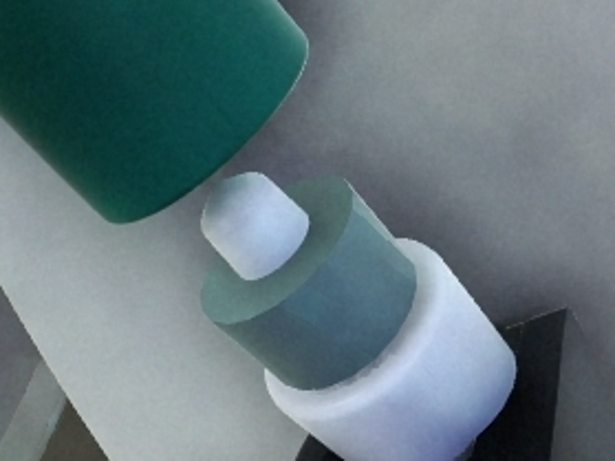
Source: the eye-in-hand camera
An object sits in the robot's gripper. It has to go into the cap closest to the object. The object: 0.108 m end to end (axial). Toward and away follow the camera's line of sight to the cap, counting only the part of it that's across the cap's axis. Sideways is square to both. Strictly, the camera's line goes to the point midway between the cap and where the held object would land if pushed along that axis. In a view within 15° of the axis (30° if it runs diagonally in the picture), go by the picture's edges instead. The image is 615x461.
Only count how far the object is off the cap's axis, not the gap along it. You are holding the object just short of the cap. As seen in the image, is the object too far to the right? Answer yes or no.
No

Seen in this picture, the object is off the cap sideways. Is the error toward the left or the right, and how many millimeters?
Toward the left, 2.3 mm
